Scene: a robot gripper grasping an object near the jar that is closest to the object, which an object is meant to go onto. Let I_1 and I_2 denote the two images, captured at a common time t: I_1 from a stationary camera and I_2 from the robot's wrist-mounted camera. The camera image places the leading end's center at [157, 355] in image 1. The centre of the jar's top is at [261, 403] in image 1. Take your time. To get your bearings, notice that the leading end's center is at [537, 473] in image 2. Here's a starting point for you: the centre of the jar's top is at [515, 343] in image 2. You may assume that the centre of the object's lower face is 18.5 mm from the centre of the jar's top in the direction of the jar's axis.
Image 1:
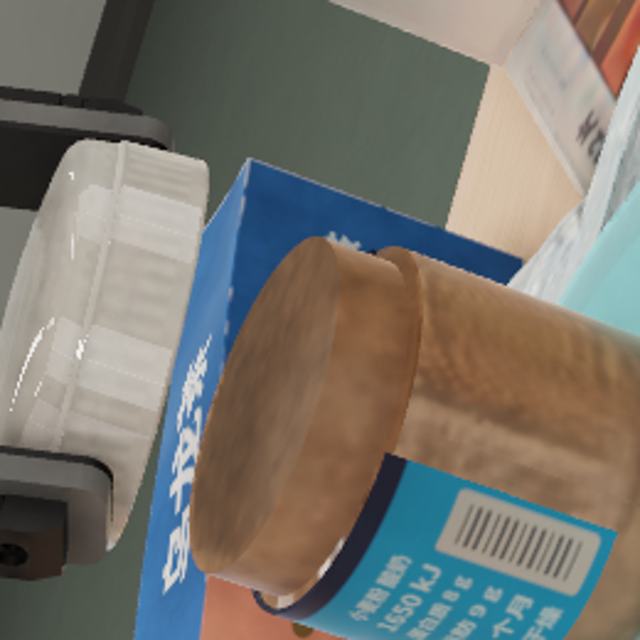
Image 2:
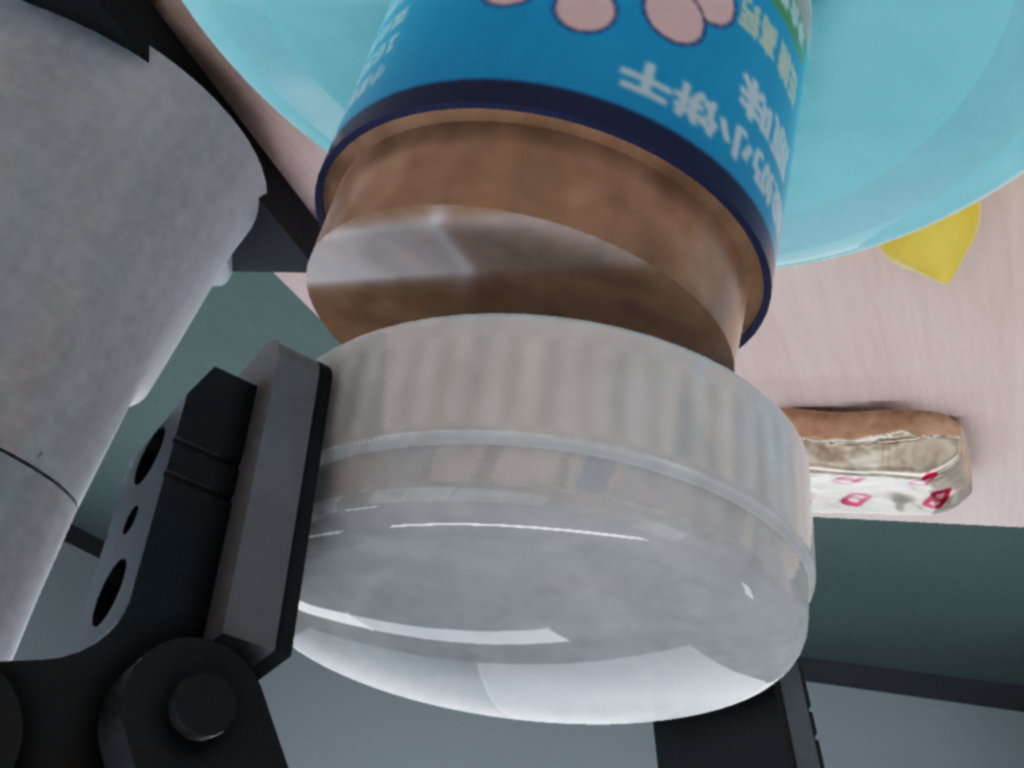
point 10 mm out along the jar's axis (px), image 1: [208, 385]
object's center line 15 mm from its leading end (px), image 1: [74, 334]
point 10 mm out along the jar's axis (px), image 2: [497, 404]
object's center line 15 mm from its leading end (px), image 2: [526, 577]
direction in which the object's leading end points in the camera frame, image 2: [0.11, -0.82, 0.56]
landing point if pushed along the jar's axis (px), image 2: [568, 355]
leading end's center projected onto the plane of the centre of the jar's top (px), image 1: [253, 388]

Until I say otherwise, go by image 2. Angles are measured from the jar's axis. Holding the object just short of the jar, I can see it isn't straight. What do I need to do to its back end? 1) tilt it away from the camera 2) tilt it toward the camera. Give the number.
1

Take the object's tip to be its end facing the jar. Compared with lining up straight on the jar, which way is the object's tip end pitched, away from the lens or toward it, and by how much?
Away from the lens, 8°

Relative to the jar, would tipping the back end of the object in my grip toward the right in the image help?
No

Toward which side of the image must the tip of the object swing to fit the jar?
Right

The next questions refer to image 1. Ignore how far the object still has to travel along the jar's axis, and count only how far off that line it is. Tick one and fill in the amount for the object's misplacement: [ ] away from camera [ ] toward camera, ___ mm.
Away from camera, 7.5 mm

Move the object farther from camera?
No
